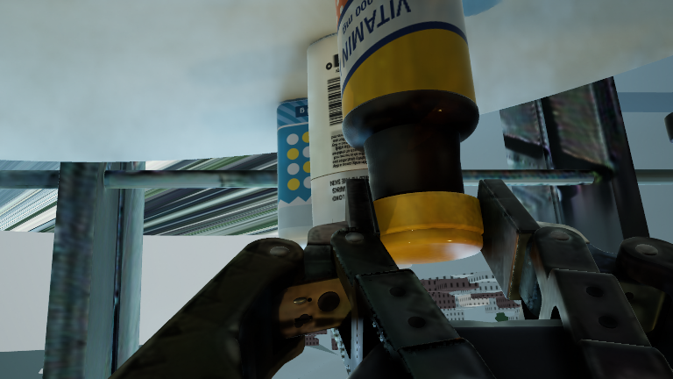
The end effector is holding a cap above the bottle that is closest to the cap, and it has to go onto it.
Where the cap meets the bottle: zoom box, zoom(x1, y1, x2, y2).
zoom(330, 140, 500, 310)
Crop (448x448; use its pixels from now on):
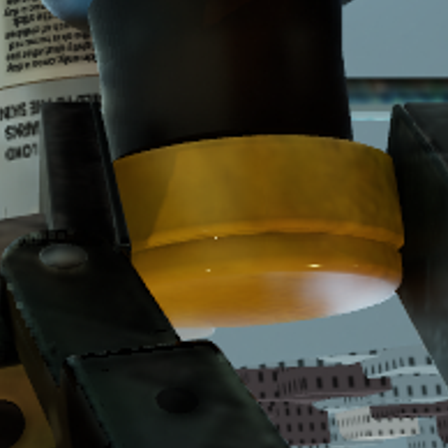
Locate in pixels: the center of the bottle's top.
(229, 162)
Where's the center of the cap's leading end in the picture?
(233, 183)
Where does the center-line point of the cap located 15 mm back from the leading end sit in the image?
(243, 300)
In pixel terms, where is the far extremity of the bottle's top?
(232, 189)
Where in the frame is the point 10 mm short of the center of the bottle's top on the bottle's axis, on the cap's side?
(236, 239)
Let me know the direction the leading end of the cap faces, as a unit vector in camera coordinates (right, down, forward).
[-0.04, -0.95, 0.30]
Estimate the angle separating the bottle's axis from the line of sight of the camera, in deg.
76.5°
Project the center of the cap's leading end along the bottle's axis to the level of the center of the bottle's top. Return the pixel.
(230, 159)
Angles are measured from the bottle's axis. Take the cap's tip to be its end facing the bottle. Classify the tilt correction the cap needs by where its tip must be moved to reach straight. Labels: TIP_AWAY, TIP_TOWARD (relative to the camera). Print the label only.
TIP_TOWARD
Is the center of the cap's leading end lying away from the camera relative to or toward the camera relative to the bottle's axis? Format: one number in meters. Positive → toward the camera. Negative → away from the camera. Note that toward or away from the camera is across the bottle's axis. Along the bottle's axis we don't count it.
0.0016
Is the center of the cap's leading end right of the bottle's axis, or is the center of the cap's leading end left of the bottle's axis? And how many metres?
right, 0.0002 m
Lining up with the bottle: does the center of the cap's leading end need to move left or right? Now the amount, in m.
left, 0.0002 m
